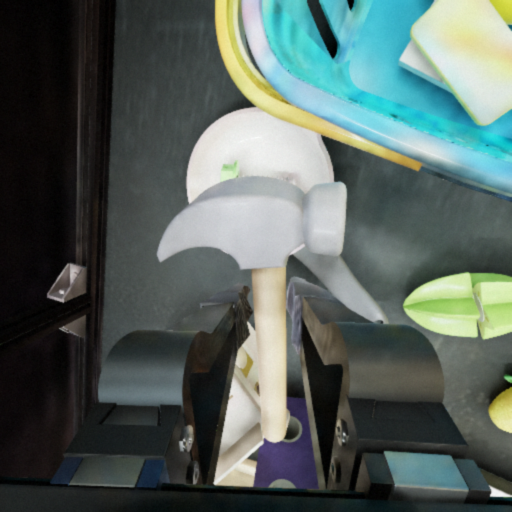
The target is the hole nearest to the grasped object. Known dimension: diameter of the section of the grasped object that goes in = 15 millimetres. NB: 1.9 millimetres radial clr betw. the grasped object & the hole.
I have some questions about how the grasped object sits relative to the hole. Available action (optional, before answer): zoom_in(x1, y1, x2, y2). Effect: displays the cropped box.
zoom_in(220, 332, 400, 512)
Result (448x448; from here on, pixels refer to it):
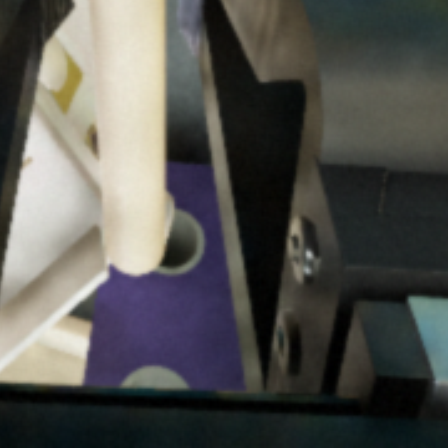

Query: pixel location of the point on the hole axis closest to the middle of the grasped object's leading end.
(139, 280)

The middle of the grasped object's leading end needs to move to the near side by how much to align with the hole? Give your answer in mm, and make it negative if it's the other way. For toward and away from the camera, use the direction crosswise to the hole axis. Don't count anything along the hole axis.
8

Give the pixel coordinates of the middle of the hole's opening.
(154, 411)

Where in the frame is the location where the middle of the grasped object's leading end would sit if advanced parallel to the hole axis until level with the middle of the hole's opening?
(151, 379)

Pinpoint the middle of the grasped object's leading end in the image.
(135, 247)

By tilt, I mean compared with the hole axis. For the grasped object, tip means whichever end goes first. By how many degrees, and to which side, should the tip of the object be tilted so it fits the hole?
2° to the right

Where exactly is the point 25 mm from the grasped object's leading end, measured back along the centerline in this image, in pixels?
(131, 183)
